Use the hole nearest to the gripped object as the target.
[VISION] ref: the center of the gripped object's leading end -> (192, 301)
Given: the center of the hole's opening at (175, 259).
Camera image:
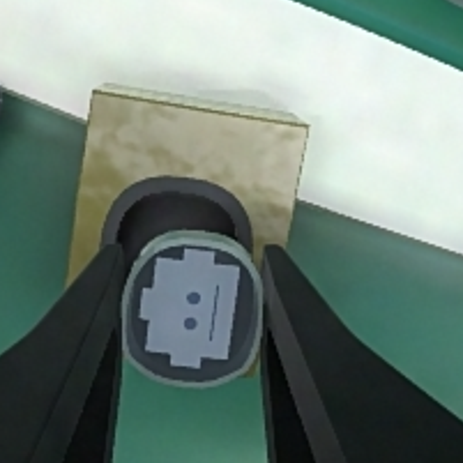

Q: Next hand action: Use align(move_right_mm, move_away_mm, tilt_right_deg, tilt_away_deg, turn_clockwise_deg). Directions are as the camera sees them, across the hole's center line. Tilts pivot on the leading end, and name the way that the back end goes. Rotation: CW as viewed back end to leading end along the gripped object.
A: align(-3.8, 0.1, 1, 8, 0)
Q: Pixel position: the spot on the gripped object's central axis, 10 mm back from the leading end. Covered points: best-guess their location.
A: (192, 316)
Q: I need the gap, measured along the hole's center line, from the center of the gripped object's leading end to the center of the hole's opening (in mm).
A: 24.1 mm
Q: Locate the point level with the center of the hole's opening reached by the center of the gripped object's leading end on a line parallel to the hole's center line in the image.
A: (191, 259)
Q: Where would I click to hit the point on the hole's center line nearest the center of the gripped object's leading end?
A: (172, 301)
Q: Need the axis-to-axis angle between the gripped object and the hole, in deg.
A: 8°
